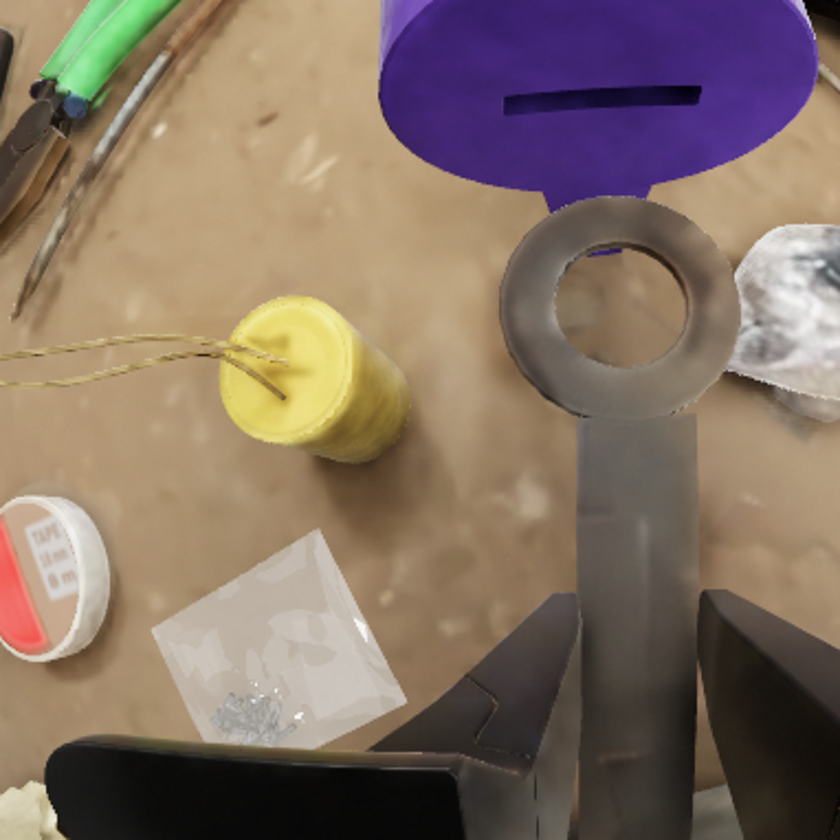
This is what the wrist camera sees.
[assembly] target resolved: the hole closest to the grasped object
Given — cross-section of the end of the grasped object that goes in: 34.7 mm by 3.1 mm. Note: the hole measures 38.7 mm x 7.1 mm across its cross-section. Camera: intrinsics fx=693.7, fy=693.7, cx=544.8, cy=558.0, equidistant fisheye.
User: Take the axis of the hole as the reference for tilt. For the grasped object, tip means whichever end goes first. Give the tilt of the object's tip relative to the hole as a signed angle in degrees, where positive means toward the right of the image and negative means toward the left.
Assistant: +4°
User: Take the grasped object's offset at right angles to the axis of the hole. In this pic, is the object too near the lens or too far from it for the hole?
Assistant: Too near
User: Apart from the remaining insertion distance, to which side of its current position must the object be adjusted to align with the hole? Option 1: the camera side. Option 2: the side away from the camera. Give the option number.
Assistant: 2
